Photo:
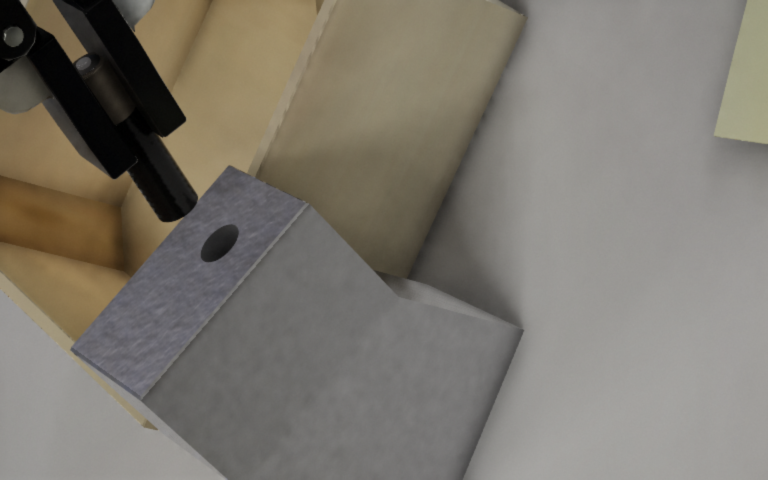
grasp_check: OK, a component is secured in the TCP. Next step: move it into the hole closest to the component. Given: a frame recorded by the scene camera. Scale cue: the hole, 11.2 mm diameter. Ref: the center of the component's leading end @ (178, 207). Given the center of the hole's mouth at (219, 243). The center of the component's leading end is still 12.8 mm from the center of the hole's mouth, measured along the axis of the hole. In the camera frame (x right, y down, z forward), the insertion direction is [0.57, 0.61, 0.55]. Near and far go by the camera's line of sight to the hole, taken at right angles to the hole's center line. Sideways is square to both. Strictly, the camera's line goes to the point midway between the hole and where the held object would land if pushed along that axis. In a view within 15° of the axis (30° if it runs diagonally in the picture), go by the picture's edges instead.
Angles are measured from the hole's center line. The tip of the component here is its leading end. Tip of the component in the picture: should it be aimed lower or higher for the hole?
higher

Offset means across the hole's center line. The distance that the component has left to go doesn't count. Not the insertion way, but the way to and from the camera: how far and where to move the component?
3.2 mm closer to the camera

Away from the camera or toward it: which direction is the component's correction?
Toward the camera.

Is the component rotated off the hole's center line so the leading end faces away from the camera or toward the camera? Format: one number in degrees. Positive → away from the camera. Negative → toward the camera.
1
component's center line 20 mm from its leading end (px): (136, 143)
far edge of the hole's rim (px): (211, 234)
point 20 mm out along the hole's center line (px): (166, 190)
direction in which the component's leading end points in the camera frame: [0.43, 0.72, 0.55]
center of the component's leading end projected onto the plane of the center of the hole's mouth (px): (212, 240)
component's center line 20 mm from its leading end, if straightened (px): (123, 153)
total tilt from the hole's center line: 10°
